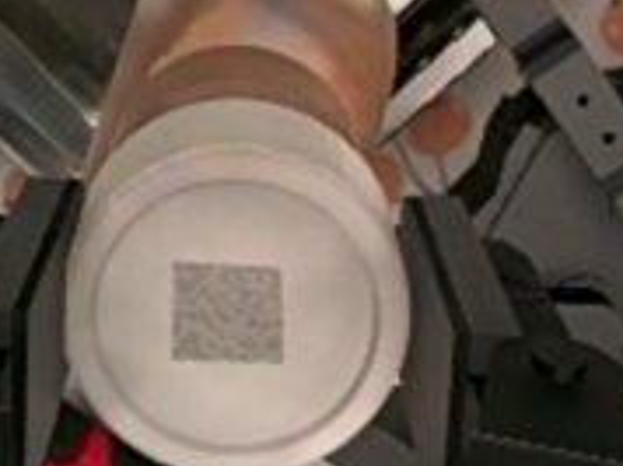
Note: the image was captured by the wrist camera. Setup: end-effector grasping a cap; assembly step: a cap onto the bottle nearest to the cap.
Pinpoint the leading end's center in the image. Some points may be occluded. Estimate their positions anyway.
(235, 252)
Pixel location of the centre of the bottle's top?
(235, 215)
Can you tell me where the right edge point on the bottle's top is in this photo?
(375, 214)
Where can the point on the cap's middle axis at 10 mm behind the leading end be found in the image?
(235, 288)
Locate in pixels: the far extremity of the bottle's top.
(236, 347)
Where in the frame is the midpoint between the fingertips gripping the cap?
(239, 279)
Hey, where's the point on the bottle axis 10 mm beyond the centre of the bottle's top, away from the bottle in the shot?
(235, 247)
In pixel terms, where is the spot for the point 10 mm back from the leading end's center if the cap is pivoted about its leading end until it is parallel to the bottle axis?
(236, 287)
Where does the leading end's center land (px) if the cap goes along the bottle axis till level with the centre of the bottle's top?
(235, 238)
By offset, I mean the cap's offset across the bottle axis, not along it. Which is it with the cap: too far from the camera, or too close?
Too far from the camera, 3.2 mm.
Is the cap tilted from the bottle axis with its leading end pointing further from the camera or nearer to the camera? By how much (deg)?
0°
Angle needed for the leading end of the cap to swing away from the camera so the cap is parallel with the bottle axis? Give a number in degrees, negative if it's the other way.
0
